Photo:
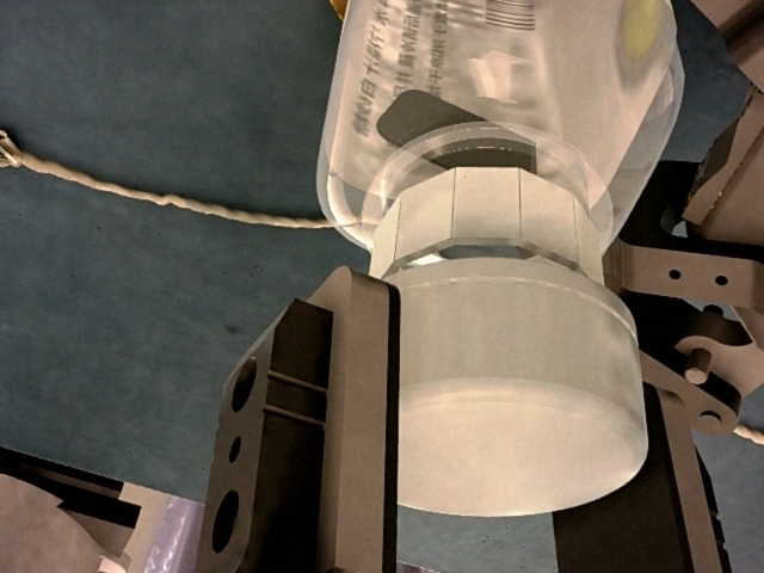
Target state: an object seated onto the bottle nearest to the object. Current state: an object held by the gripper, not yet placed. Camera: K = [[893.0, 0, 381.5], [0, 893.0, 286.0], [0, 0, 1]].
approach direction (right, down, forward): [0.10, -0.72, 0.68]
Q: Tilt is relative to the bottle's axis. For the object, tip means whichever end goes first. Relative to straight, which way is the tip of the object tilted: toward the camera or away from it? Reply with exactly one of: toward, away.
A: toward
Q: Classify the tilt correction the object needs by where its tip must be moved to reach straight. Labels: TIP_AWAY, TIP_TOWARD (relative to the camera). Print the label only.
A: TIP_AWAY
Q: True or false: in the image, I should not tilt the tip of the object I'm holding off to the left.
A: True
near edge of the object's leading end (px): (486, 255)
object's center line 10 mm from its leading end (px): (484, 407)
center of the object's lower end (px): (483, 341)
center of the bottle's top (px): (484, 323)
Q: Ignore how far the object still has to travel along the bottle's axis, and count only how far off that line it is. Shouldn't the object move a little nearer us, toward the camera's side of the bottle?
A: No
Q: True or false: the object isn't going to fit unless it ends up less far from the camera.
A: False
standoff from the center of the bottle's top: 6.3 mm
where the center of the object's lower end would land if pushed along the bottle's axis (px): (484, 308)
